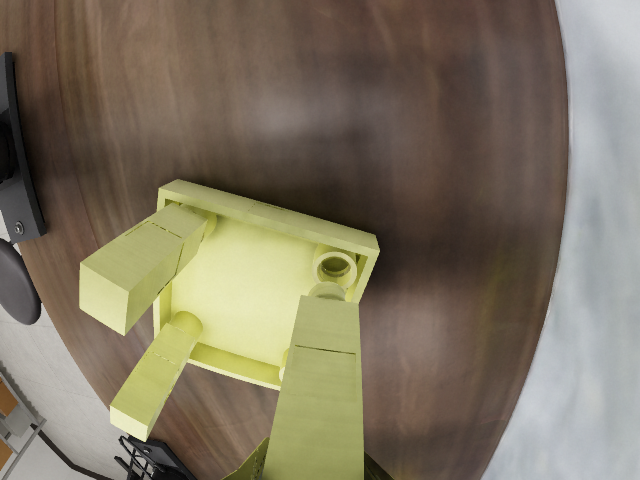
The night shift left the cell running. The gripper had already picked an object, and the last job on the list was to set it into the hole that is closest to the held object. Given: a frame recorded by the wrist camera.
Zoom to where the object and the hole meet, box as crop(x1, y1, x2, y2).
crop(230, 200, 460, 430)
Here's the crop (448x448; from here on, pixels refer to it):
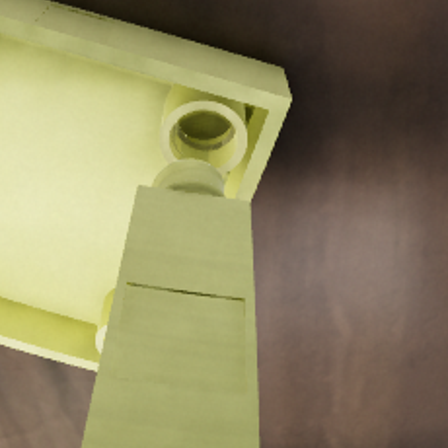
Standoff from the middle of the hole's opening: 35 mm

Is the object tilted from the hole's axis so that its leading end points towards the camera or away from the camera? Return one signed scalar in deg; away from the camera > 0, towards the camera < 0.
-2

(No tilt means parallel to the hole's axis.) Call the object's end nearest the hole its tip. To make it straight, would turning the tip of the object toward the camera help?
No
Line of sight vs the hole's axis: 28°
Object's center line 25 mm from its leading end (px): [186, 235]
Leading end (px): [191, 184]

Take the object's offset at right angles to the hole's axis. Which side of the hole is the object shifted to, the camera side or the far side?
The camera side, 3 mm.

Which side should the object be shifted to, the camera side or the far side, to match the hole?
The far side, 3 mm.

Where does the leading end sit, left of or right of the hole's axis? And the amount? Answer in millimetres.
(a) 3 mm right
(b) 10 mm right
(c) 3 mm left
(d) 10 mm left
c

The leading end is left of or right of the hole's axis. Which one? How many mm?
3 mm left
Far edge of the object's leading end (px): [190, 211]
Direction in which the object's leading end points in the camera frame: [0.07, -0.41, 0.91]
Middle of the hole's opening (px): [203, 140]
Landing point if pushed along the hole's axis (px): [194, 132]
